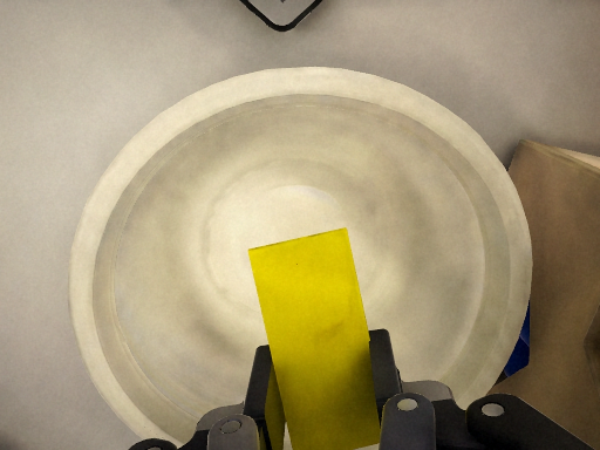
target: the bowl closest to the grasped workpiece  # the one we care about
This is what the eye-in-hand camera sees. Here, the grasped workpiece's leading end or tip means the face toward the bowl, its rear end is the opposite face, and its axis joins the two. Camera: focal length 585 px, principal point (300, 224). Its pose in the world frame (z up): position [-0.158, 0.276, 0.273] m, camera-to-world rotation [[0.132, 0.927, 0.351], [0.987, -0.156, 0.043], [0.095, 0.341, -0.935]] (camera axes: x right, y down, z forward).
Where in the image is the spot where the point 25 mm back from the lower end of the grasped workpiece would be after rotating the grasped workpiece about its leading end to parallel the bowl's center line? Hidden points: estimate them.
(324, 366)

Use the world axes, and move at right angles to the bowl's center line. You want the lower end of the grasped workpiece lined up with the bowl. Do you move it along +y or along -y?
-y

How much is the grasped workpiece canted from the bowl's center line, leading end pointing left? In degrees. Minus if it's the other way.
1

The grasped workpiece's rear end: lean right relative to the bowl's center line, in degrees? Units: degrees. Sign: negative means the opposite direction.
1

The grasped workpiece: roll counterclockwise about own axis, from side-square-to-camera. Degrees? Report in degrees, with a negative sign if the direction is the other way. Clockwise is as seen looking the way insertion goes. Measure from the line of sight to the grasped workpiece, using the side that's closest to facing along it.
-3

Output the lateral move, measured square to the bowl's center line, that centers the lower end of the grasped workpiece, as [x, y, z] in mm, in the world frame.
[1.0, -1.1, 0.0]

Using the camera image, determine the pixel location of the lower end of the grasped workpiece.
(314, 321)

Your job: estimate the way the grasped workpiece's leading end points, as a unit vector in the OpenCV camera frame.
[-0.13, -0.42, 0.90]

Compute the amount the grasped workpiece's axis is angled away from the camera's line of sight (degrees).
36°

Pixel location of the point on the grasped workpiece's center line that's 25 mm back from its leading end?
(327, 373)

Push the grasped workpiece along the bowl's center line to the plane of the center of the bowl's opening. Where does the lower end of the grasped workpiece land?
(309, 302)

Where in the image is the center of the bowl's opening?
(306, 305)

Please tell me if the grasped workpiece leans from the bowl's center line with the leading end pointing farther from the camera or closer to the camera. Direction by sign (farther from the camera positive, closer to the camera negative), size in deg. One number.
-5

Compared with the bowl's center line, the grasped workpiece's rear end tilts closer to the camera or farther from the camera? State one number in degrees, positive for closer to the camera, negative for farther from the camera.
-5

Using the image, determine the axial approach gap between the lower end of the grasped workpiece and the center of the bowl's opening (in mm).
13 mm

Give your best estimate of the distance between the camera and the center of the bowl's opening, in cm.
19.8 cm

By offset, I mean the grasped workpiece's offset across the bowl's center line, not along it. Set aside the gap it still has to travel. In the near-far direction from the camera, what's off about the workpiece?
It's too near the camera.

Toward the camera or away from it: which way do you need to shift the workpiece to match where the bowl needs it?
Away

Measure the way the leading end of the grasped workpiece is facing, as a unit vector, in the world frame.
[-0.09, -0.02, -1.00]

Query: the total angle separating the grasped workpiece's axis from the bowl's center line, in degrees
5°
